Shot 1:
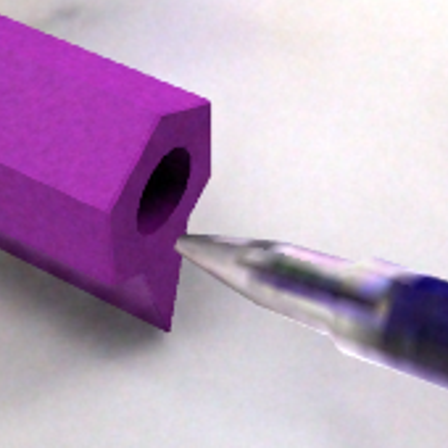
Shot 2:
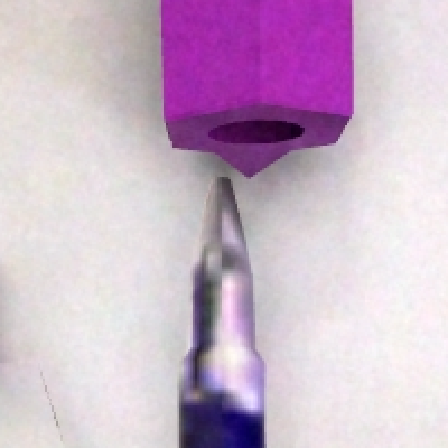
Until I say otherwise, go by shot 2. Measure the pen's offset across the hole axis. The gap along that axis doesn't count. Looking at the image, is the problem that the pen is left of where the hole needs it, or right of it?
It's left of it.

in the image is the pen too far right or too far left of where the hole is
too far left

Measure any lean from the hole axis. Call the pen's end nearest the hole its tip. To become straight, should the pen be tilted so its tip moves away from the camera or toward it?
It should be tilted so its tip moves toward the camera.

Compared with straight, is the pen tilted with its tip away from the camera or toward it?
It's tilted with its tip away from the camera.

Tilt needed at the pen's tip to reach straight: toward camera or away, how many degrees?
Toward, 10°

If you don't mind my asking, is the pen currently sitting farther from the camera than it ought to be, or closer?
farther
